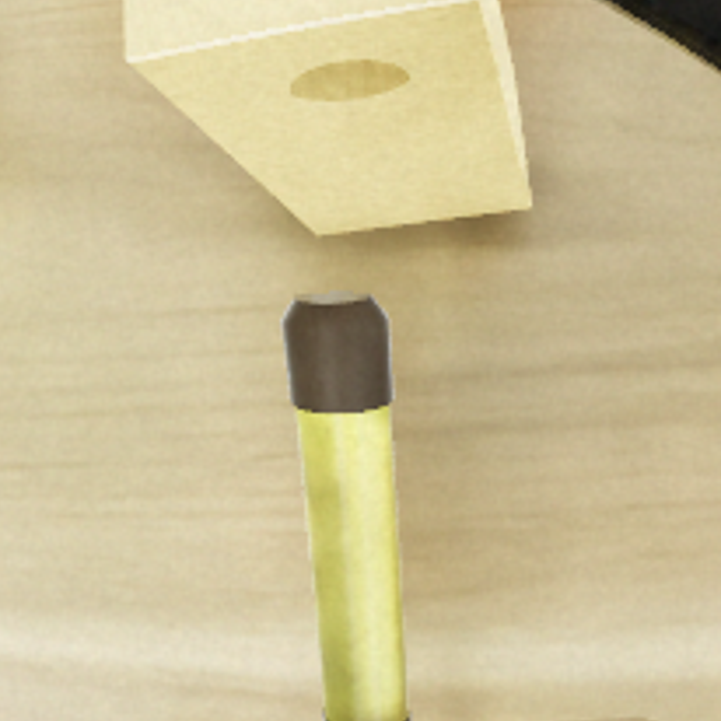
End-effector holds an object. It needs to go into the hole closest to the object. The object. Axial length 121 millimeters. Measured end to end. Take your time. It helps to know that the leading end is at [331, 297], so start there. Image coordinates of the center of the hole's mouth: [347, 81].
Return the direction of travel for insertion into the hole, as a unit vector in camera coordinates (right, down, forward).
[-0.06, -0.98, 0.18]
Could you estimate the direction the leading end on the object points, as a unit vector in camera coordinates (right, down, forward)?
[-0.05, -0.98, -0.21]
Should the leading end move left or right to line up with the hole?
right
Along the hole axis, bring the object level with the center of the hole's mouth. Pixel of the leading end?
[315, 92]
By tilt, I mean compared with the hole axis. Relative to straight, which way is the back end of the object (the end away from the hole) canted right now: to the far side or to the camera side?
Far side
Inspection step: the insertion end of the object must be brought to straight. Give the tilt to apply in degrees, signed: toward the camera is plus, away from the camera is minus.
-22°
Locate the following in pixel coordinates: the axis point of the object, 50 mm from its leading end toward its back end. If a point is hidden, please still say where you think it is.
[343, 652]
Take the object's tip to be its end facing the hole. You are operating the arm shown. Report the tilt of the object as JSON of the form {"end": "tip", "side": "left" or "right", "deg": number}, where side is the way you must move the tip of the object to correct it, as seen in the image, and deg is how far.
{"end": "tip", "side": "left", "deg": 2}
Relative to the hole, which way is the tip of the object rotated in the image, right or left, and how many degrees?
Right, 2 degrees
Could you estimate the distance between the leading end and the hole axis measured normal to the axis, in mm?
5.0 mm
